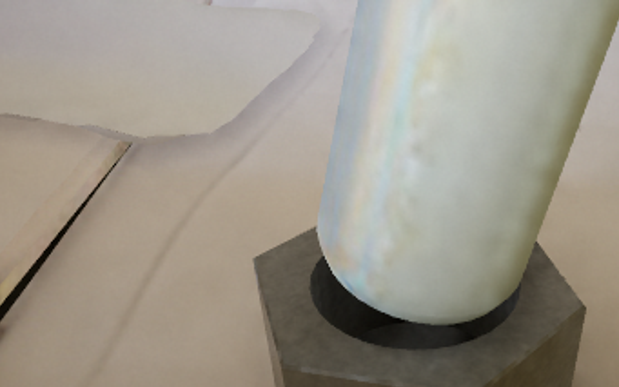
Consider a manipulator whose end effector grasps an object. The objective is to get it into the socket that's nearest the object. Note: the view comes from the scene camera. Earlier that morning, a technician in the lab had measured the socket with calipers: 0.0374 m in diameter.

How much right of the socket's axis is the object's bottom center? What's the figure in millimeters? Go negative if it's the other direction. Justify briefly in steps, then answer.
Bottom at (419, 255), socket at (416, 280)
Gap along the axis ≈ 4.9 mm
Pushed straight in, it lands at (419, 278)
Its miss has a component of 3.0 px right
Scale that way ≈ 5.58 px/mm
Offset = 3.0 / 5.58 = 0.5 mm
Answer: 0.5
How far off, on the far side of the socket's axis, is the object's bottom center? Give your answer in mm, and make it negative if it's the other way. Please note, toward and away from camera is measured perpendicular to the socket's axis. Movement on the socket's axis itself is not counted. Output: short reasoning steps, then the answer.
Bottom at (419, 255), socket at (416, 280)
Gap along the axis ≈ 4.9 mm
Pushed straight in, it lands at (419, 278)
Its miss has a component of 2.0 px away from the camera
Scale that way ≈ 3.32 px/mm
Offset = 2.0 / 3.32 = 0.6 mm
Answer: 0.6
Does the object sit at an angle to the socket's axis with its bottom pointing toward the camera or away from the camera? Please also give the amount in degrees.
away, 6°
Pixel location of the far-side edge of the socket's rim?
(416, 223)
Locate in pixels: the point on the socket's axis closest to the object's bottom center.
(416, 257)
